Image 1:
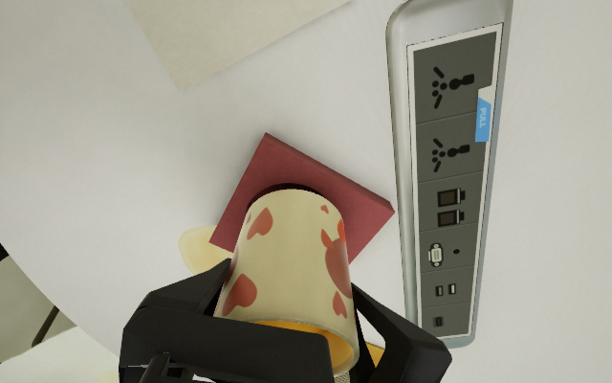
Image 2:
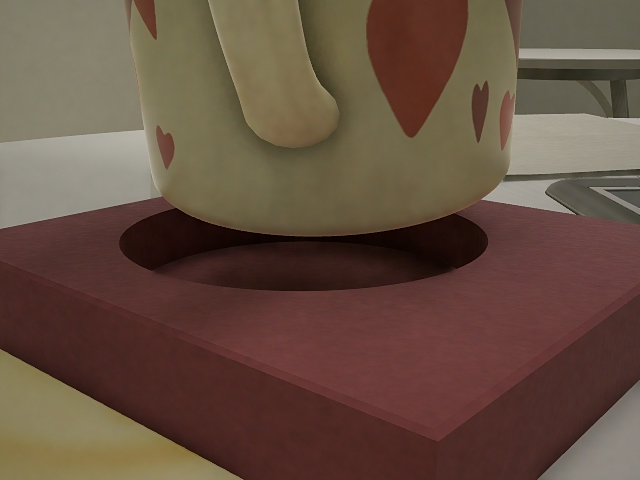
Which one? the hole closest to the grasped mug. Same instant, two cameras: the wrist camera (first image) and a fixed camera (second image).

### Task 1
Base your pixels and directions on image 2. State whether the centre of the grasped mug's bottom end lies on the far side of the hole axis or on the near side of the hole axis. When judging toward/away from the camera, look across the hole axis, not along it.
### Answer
far side
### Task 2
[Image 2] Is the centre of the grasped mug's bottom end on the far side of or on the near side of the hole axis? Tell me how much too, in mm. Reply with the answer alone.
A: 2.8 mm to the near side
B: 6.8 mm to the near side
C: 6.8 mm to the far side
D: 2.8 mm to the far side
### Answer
C
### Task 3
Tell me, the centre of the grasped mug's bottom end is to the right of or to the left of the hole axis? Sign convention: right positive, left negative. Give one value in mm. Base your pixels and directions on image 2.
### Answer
6.0
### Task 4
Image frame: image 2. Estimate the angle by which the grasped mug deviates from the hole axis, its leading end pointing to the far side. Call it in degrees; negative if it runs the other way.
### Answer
10
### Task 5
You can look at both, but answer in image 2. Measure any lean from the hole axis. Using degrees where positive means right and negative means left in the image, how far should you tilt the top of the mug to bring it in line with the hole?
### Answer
3°
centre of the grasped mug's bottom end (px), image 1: [294, 226]
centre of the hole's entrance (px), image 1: [290, 224]
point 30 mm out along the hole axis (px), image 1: [287, 246]
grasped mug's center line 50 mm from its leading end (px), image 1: [289, 279]
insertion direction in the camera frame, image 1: [0.02, -0.47, 0.88]
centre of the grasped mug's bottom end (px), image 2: [330, 168]
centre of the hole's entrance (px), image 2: [304, 231]
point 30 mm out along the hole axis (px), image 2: [303, 96]
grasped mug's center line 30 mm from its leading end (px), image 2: [324, 35]
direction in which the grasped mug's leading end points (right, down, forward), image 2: [0.05, 0.90, 0.43]
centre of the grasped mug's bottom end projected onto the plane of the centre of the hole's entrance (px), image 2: [330, 223]
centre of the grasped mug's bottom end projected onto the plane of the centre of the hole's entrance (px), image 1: [295, 217]
